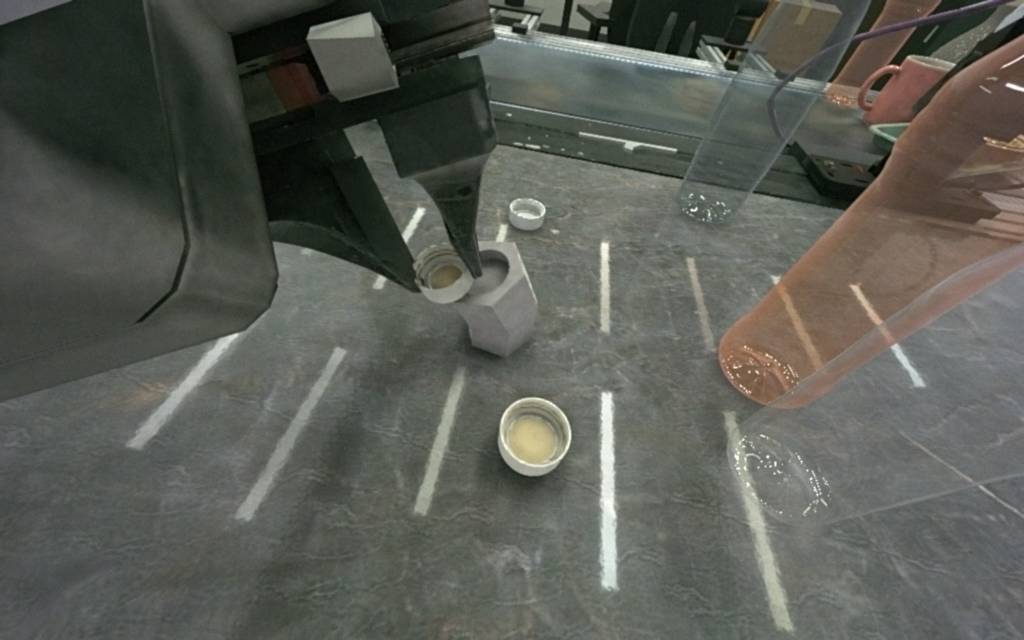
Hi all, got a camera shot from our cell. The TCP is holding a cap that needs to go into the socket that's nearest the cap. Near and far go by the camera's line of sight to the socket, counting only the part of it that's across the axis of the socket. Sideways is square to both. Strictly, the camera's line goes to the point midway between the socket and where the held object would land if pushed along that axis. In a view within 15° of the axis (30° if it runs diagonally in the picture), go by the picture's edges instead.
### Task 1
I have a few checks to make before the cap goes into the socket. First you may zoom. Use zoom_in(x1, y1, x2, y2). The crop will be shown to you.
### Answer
zoom_in(380, 160, 560, 340)
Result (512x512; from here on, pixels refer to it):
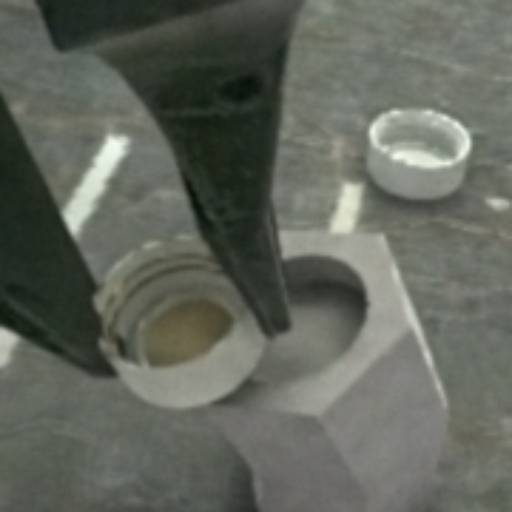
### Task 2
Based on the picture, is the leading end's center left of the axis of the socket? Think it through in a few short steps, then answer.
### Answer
Leading end at (193, 344), socket at (292, 316)
Gap along the axis ≈ 3.4 mm
Pushed straight in, it lands at (200, 354)
Its miss has a component of 97.8 px left
Scale that way ≈ 5.14 px/mm
Offset = 97.8 / 5.14 = 19.0 mm
Answer: Yes
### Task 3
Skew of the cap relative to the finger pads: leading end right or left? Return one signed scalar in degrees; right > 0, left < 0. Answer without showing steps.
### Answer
0
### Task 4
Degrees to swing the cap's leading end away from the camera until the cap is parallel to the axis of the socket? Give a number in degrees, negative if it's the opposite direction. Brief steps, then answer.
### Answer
Leading end at (193, 344)
10 mm back along its center line: (176, 315)
If it were straight, that would be at (170, 313)
The difference has a component of 4.4 px toward the camera
At about 3.85 px/mm, that's 4.4 / 3.85 = 1.1 mm
Its rear end leans asin(1.1 / 10) = 6° that way, so its leading end points away from the camera
Answer: -6
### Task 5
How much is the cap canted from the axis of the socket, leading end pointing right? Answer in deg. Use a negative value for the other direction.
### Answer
-5
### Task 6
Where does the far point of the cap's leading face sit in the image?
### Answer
(162, 294)
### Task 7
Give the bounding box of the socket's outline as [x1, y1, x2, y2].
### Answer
[220, 254, 368, 382]
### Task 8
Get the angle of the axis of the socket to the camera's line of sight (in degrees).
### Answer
43°
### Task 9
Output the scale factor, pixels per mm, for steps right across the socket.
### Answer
5.2
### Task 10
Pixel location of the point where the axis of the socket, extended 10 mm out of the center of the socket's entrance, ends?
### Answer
(274, 284)
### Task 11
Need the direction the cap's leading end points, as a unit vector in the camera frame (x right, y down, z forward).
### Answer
[0.15, 0.44, 0.89]
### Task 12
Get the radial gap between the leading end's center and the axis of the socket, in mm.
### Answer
19.7 mm
